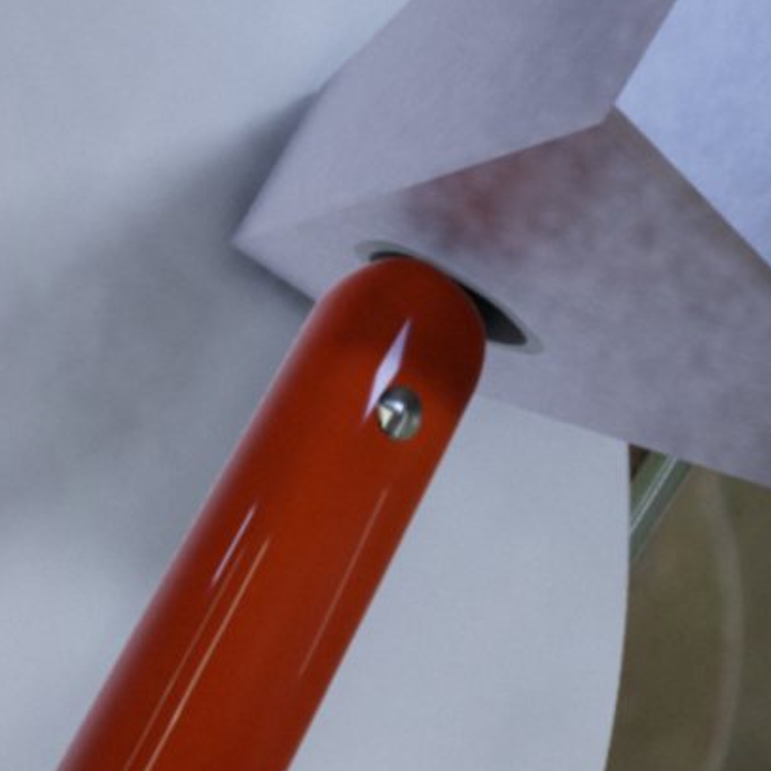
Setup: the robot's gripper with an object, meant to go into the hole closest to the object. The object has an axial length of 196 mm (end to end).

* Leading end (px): (430, 280)
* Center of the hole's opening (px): (445, 300)
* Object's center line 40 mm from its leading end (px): (235, 643)
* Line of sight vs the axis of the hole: 75°
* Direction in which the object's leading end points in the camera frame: [0.49, -0.83, 0.27]
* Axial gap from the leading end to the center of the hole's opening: 3 mm
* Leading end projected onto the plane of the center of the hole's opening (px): (446, 253)
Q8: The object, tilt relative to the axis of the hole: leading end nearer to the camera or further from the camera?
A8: Further
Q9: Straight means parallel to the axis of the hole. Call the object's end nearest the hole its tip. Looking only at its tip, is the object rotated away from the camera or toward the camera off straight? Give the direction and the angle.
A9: Away from the camera, 17°
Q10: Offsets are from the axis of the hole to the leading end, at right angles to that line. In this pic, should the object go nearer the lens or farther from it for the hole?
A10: Farther
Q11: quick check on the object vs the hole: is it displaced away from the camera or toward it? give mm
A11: toward the camera, 16 mm
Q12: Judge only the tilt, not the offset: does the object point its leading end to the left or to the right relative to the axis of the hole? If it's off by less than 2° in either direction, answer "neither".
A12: Left
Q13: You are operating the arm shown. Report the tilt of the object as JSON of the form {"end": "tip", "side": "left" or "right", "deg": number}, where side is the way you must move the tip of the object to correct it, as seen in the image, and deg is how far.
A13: {"end": "tip", "side": "right", "deg": 3}
